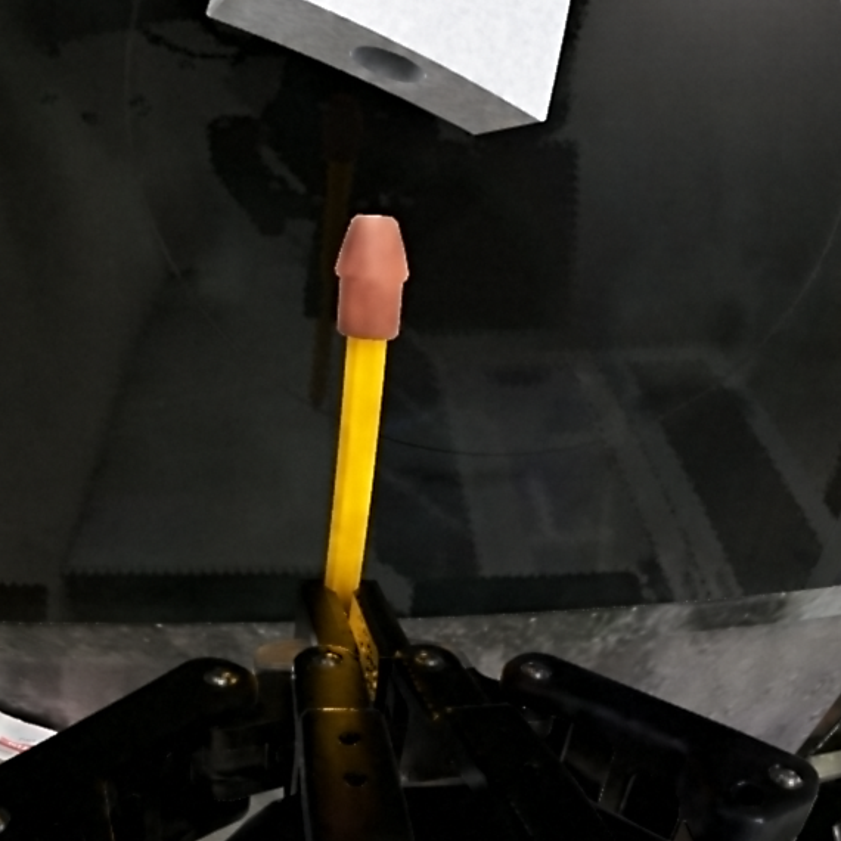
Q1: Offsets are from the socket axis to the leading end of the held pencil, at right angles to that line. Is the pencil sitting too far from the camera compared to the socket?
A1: Yes

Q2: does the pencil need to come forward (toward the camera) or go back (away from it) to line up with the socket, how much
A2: forward, 2.0 mm

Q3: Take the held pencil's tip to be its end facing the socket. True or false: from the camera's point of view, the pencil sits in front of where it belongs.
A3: False

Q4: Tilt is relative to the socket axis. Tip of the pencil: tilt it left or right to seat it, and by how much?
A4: Right by 12.8°

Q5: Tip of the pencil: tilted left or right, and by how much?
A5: Left by 12.8°

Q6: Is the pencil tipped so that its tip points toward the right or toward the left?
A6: Its tip points toward the left.

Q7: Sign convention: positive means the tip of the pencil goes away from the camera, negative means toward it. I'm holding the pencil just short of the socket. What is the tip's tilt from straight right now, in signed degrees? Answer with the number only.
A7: -15.3

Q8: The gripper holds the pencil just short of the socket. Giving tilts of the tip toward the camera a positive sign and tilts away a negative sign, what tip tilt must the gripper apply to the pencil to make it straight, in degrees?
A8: -15.3°

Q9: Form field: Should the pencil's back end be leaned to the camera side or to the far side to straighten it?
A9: The back end should be leaned 15.3° to the camera side.

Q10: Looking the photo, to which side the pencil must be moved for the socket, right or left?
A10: Left

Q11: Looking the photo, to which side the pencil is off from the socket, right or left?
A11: Right
